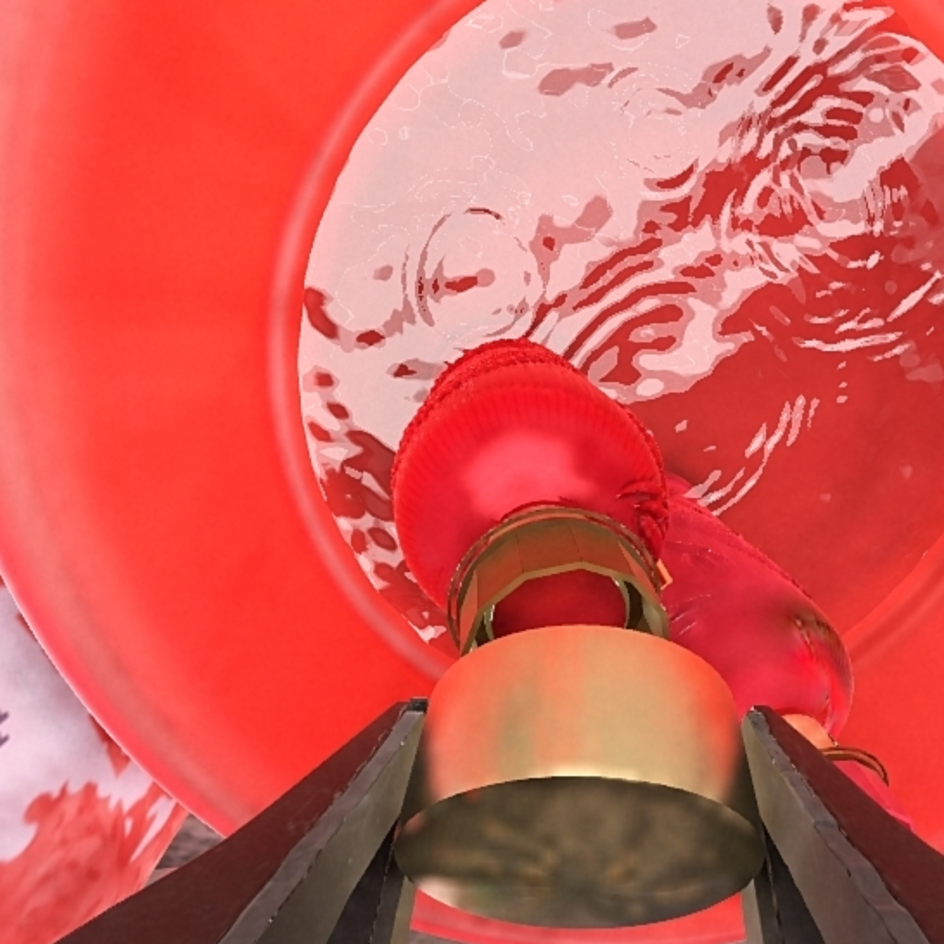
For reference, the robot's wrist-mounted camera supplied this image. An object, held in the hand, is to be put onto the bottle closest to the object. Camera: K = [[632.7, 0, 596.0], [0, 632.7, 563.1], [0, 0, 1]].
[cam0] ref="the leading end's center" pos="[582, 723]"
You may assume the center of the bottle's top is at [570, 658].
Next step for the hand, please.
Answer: Tilt the object's tail end 13° to the right and 15° nearer to the camera, pivoting on its leading end. Shift the object 6 mm further from the camera. Then slide it straight on.
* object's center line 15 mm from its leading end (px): [581, 816]
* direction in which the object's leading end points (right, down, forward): [0.00, -0.68, 0.73]
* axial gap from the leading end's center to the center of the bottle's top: 25 mm
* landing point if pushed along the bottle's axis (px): [561, 635]
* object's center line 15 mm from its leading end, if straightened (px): [600, 796]
